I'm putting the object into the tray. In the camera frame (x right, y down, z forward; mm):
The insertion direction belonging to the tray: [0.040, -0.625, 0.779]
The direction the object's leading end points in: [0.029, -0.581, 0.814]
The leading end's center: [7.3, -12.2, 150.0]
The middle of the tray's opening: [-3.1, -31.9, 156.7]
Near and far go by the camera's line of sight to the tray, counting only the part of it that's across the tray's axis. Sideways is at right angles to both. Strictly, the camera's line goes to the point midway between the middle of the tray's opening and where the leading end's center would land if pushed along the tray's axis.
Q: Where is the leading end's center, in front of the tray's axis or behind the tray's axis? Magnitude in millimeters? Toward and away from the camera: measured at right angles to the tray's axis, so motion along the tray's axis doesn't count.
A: 10.7 mm behind
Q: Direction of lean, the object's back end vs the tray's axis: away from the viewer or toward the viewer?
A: toward
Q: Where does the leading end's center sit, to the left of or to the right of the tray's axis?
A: right
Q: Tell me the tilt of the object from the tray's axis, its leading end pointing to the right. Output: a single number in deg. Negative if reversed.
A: 0
